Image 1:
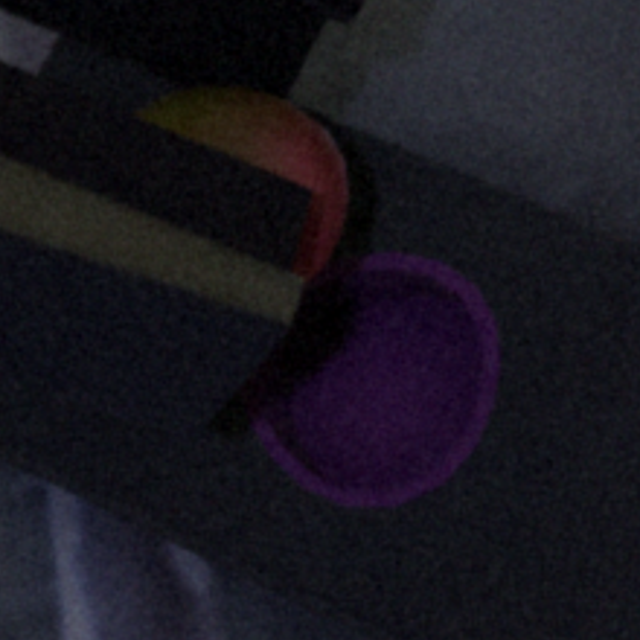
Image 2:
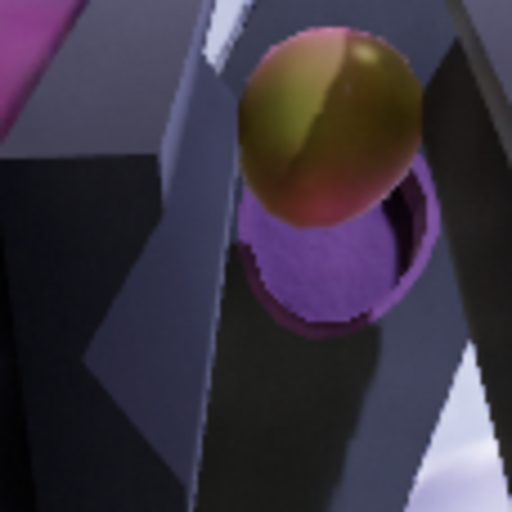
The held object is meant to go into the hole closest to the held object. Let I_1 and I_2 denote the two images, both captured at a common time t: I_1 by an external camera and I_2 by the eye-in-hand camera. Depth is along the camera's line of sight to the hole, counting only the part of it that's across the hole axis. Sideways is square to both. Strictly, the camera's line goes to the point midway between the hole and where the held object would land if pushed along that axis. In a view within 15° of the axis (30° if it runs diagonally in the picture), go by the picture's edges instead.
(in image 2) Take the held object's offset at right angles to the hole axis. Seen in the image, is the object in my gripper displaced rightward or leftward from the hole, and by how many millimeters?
Leftward, 5 mm

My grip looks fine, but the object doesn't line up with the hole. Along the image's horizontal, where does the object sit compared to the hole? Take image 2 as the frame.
To the left of it.

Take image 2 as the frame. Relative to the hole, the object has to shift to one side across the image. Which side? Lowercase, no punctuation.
right

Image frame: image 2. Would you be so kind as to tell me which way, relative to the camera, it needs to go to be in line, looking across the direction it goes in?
Away from the camera

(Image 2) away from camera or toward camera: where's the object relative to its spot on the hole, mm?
toward camera, 3 mm

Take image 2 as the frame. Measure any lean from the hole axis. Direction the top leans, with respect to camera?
Away from the camera.

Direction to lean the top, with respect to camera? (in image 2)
Toward the camera.

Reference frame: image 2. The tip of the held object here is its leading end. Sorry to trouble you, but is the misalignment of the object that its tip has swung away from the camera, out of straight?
No

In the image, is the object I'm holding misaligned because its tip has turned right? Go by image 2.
Yes

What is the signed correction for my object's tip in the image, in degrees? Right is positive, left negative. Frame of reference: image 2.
-4.3°
